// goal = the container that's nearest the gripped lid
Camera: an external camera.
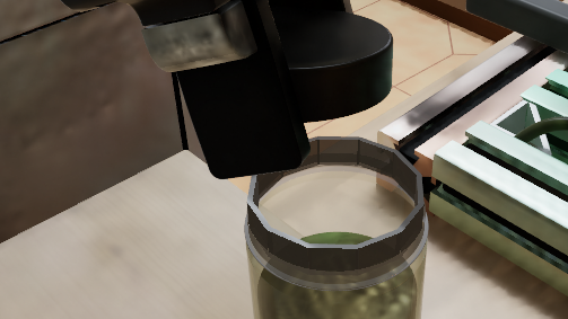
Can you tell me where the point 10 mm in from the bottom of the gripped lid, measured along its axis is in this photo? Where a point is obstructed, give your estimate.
[286, 44]

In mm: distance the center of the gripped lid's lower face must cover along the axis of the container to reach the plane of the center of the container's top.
23 mm

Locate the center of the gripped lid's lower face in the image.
[287, 84]

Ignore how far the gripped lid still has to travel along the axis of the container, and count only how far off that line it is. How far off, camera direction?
12 mm too far from the camera.

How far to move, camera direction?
12 mm toward the camera.

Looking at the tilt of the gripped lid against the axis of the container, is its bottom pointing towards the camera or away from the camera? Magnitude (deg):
12 degrees towards

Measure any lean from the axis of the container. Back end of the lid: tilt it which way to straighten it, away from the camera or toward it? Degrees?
Toward the camera, 12°

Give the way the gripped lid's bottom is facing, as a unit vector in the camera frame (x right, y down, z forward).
[-0.02, 0.90, 0.43]

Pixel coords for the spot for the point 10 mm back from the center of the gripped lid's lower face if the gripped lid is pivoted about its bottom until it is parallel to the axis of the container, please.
[285, 48]

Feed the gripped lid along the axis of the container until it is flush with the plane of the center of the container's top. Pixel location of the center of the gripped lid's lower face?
[291, 160]

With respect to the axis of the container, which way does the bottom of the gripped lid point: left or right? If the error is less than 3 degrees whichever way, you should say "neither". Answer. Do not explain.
neither

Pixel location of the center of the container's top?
[335, 188]

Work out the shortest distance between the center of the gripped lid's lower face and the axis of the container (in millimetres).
16
